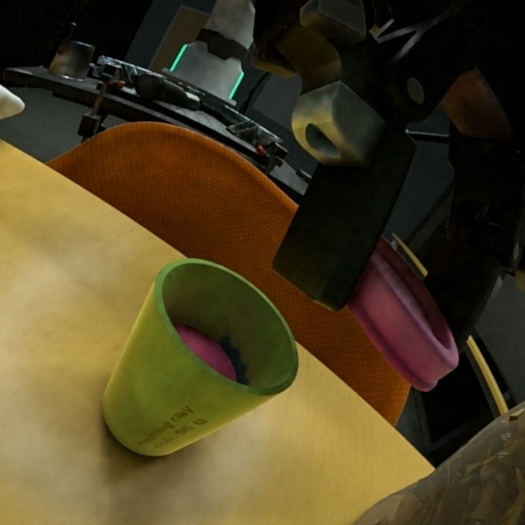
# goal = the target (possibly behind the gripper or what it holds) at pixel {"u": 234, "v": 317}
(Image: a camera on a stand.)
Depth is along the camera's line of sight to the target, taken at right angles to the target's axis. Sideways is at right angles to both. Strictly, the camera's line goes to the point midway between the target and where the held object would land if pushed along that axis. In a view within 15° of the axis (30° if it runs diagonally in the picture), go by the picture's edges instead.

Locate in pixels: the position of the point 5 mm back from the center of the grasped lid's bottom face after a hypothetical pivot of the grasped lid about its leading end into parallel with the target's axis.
[396, 291]
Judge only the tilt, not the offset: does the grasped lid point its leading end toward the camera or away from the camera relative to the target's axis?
away
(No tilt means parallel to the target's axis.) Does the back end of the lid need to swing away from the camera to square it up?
Yes
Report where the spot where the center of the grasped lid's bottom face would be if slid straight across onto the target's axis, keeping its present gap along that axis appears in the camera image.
[300, 239]
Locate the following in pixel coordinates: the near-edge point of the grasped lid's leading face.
[370, 341]
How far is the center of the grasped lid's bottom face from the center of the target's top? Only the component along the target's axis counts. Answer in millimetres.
26.5 mm
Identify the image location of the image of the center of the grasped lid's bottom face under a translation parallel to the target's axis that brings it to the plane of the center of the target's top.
[315, 364]
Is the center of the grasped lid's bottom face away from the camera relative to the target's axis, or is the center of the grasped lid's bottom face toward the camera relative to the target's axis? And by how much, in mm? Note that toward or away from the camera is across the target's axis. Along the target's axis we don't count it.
16.2 mm away
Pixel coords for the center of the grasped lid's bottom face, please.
[383, 304]
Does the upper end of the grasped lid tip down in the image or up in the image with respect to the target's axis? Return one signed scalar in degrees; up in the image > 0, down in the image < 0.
-3.0
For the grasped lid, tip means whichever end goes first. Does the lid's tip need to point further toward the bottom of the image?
Yes
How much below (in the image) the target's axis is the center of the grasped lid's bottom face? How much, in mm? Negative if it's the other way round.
24.7
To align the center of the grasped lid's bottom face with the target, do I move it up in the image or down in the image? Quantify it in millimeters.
24.7 mm up
